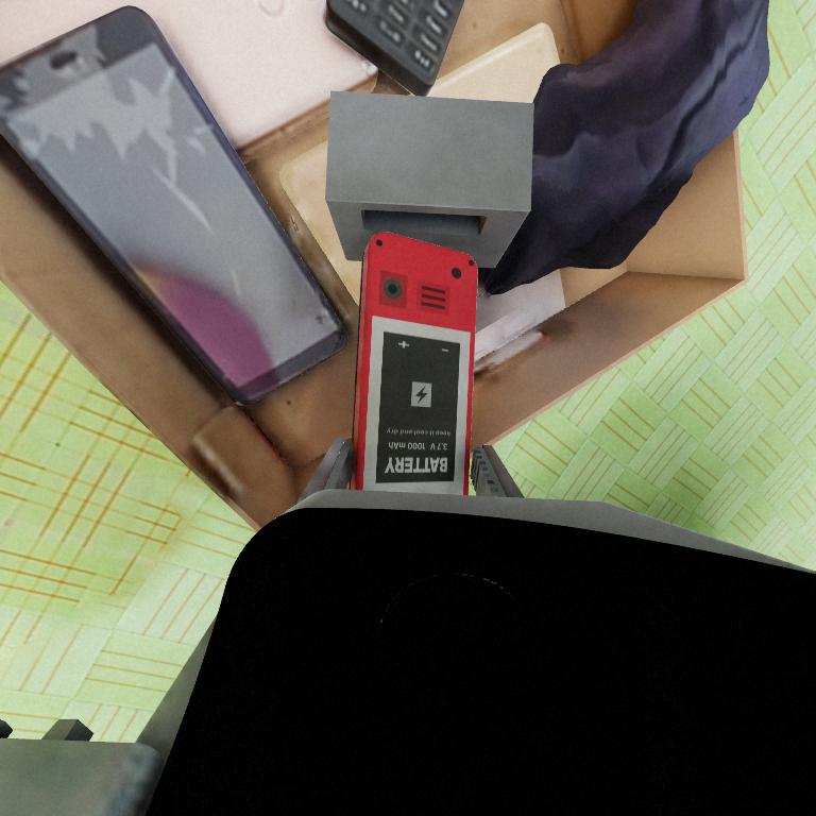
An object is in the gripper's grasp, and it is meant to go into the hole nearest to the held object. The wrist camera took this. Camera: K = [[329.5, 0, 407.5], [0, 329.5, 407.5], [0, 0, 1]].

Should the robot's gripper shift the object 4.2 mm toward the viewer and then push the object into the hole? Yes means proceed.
No. Twist the object 21° anticlockwise, as seen from its rear end. Then make that move, and slide it straight in.
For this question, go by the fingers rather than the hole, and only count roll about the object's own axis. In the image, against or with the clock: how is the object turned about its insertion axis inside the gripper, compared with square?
with the clock
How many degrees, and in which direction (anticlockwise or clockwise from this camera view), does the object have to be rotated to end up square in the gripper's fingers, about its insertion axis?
21°, anticlockwise
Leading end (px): (422, 248)
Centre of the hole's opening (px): (423, 223)
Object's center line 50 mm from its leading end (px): (416, 373)
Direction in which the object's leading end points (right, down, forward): [0.05, -1.00, 0.04]
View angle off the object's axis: 62°
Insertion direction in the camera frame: [0.04, -1.00, 0.03]
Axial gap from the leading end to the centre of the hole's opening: 7.8 mm
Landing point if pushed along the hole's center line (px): (423, 229)
